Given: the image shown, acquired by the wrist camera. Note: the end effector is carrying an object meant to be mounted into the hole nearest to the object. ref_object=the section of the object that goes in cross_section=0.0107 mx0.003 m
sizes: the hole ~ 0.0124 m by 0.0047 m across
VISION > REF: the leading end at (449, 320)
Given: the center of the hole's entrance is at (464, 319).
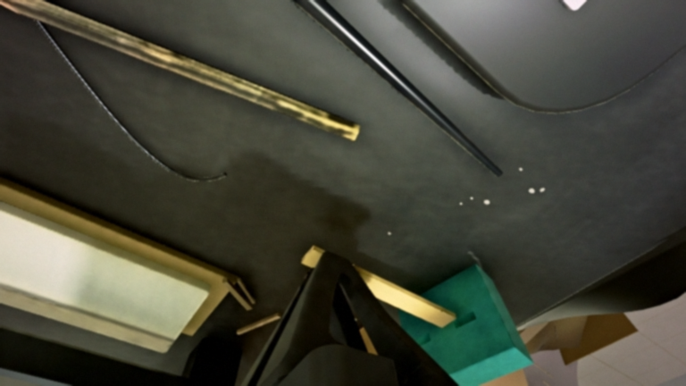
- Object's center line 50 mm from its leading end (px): (372, 284)
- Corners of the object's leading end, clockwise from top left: (441, 323), (455, 313), (456, 318), (443, 328)
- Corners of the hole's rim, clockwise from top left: (453, 320), (473, 310), (476, 318), (455, 328)
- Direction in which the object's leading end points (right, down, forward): [0.85, 0.46, 0.24]

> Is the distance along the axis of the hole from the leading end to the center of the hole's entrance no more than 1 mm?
Yes
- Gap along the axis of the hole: 0.9 mm
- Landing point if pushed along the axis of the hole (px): (449, 321)

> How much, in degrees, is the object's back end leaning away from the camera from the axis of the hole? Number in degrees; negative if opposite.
12.5

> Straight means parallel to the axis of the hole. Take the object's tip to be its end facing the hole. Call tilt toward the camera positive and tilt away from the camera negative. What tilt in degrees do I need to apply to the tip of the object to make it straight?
-12.5°

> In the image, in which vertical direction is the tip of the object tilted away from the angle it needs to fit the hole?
Up

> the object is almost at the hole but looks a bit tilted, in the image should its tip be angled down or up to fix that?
its tip should be angled down.

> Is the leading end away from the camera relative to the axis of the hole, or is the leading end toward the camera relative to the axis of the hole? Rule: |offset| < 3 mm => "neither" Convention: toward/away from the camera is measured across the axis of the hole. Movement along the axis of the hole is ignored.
Away
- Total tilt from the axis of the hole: 16.4°
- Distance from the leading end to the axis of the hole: 8.6 mm
